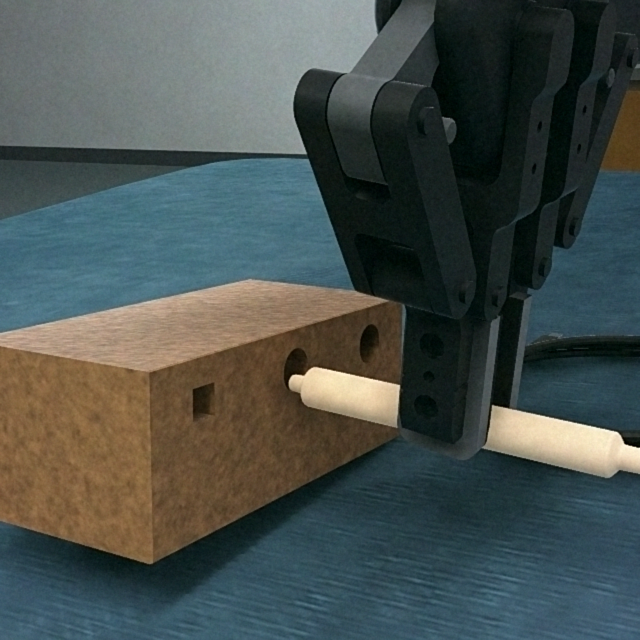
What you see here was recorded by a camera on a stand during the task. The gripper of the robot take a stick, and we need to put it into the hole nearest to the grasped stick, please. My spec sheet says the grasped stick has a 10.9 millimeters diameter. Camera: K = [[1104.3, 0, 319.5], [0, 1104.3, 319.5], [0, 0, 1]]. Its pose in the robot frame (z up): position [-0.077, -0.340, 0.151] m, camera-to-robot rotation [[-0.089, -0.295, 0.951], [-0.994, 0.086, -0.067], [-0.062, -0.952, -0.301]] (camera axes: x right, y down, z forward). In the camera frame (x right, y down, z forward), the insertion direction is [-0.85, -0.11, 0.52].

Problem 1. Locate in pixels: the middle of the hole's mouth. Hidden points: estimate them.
(296, 370)
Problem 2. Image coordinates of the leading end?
(291, 382)
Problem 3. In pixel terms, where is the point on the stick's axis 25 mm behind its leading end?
(369, 399)
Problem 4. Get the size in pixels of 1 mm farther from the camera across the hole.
1.9
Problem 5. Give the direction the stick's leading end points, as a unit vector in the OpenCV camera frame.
[-0.84, -0.16, 0.52]
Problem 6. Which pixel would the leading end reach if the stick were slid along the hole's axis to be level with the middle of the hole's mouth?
(283, 380)
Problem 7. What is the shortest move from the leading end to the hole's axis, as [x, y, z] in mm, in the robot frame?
[5.2, -3.9, 1.0]
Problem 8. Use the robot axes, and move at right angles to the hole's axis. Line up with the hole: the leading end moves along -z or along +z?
+z
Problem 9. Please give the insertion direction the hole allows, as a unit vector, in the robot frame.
[0.60, 0.80, 0.00]
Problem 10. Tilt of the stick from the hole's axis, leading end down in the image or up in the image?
up
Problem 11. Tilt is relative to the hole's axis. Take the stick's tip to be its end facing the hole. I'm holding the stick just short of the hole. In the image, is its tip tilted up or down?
Up
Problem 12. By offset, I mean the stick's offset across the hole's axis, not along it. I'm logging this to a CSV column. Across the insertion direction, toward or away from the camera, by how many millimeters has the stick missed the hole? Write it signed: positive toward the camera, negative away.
6
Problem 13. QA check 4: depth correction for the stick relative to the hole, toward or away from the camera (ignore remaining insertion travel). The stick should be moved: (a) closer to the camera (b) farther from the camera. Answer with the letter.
b
